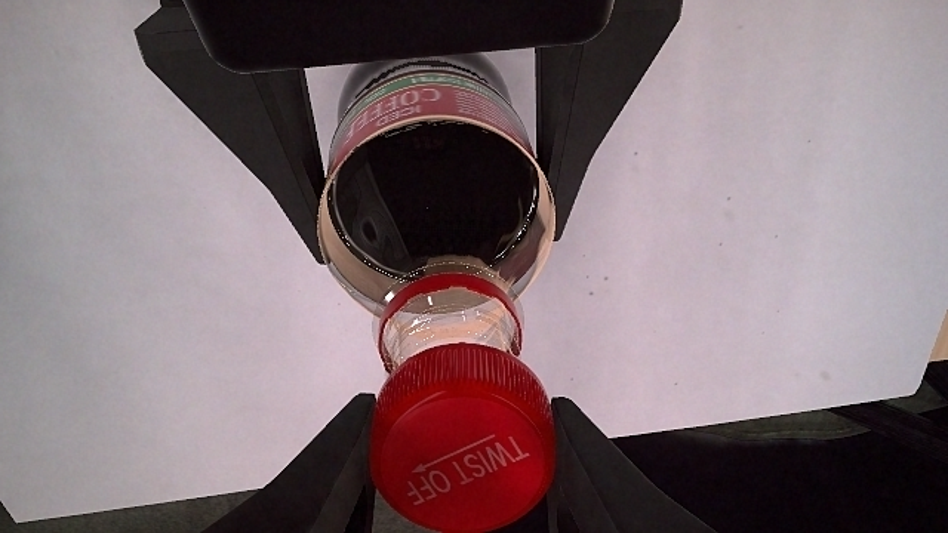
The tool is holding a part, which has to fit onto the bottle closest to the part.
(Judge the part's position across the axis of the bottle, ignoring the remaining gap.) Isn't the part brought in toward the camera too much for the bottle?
Yes

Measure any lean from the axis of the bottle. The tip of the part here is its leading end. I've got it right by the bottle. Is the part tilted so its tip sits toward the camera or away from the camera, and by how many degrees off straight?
Tip away from the camera, 10°

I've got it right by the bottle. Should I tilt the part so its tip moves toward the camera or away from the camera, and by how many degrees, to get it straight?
Tip toward the camera, 10°

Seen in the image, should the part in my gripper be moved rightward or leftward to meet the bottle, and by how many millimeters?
Leftward, 1 mm

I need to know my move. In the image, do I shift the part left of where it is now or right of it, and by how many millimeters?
Left of it, 1 mm

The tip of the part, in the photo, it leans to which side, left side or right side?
right
